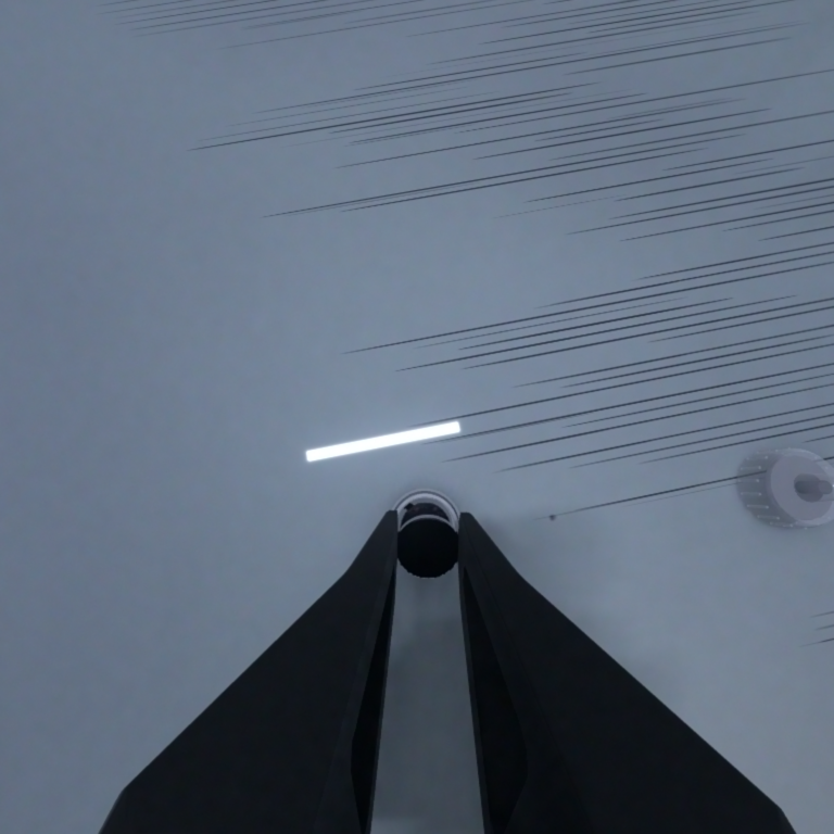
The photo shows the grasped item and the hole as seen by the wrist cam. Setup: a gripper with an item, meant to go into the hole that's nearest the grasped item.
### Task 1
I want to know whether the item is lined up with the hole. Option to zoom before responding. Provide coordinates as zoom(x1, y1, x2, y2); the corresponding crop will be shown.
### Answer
zoom(350, 480, 480, 610)
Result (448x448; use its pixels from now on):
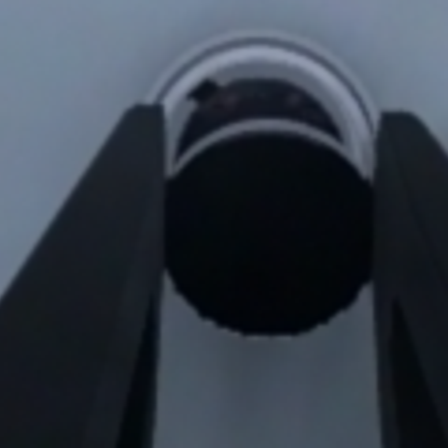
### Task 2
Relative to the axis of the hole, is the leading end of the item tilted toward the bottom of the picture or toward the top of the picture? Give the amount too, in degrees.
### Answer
Can't tell exactly from this view: probably between 29° up and 0°. I'd look again from closer, or from another side.
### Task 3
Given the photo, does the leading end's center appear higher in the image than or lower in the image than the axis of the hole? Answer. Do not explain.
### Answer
lower
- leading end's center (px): (268, 219)
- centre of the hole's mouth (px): (259, 164)
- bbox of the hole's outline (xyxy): [158, 62, 359, 272]
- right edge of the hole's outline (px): (361, 164)
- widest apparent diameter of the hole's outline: 210 px
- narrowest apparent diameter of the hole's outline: 201 px
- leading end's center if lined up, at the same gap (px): (264, 196)
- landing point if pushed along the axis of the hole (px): (262, 183)
